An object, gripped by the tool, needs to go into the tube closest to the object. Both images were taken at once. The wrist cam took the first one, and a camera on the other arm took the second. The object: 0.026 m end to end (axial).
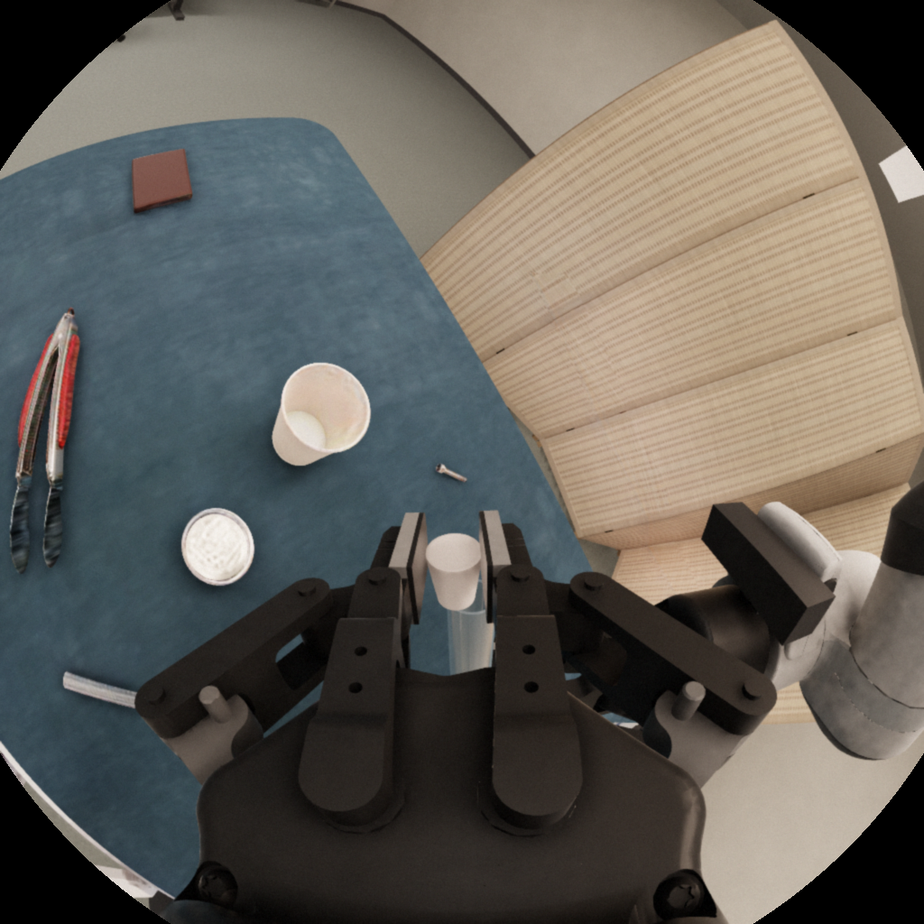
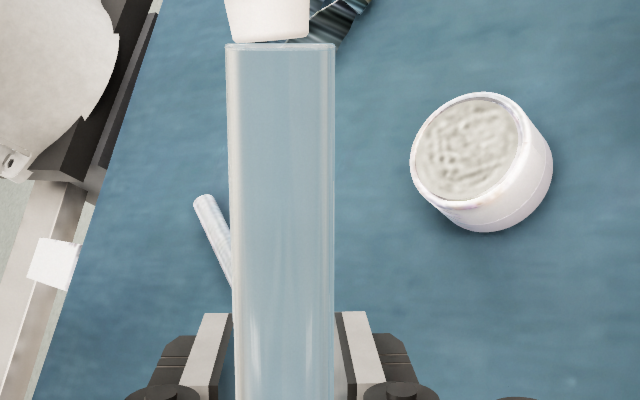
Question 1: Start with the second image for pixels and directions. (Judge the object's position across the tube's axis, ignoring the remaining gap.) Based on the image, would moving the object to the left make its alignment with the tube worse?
Yes
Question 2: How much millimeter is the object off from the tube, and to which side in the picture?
1.7 mm to the left
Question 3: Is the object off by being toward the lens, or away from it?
Away from the lens, 6.5 mm.
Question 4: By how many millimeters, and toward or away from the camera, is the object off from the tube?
6.5 mm away from the camera.
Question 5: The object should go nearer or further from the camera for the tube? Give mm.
Nearer, 6.5 mm.
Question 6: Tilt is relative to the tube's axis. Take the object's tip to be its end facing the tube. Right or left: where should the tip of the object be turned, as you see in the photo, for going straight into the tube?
left
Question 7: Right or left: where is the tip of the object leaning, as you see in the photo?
right
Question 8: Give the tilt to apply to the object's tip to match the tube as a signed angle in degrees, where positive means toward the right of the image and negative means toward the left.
-5.0°
